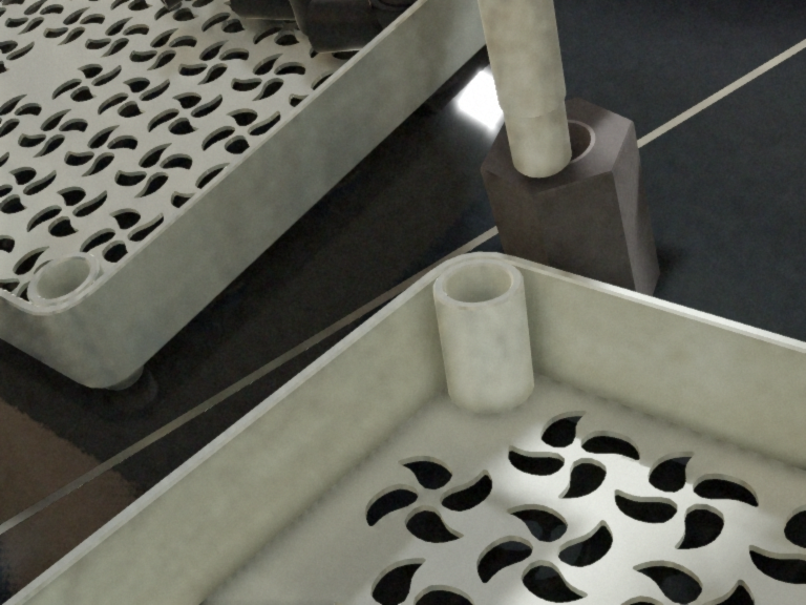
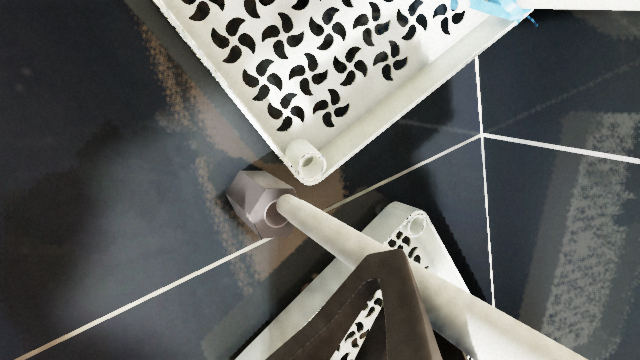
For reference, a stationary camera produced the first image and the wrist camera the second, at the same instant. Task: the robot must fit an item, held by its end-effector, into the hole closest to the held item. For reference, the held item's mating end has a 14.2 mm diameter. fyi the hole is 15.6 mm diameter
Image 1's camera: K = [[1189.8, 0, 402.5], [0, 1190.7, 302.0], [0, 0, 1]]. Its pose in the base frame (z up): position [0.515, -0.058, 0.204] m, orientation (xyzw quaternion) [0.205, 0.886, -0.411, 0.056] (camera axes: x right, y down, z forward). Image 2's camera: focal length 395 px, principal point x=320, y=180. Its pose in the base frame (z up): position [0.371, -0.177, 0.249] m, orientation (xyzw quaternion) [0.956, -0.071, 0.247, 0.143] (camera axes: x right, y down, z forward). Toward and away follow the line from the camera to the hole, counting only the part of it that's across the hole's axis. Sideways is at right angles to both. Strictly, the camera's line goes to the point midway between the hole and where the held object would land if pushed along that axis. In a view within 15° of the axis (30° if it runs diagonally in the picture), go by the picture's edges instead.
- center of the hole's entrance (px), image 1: x=555, y=143
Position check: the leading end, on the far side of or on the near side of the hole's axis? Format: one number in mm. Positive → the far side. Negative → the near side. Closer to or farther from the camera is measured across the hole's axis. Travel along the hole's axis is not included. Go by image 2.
0
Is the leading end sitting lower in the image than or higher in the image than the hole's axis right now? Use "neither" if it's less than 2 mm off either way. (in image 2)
higher
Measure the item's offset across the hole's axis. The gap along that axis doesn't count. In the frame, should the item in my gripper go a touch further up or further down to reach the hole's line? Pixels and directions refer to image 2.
down
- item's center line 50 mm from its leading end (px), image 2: x=325, y=229
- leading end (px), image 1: x=542, y=160
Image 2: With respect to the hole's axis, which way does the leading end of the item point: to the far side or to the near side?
far side
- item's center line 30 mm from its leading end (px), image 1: x=523, y=45
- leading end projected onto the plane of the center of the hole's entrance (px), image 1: x=543, y=163
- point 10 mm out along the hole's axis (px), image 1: x=547, y=107
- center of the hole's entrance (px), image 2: x=278, y=213
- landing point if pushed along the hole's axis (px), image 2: x=285, y=203
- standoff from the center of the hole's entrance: 1 mm
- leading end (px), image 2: x=285, y=204
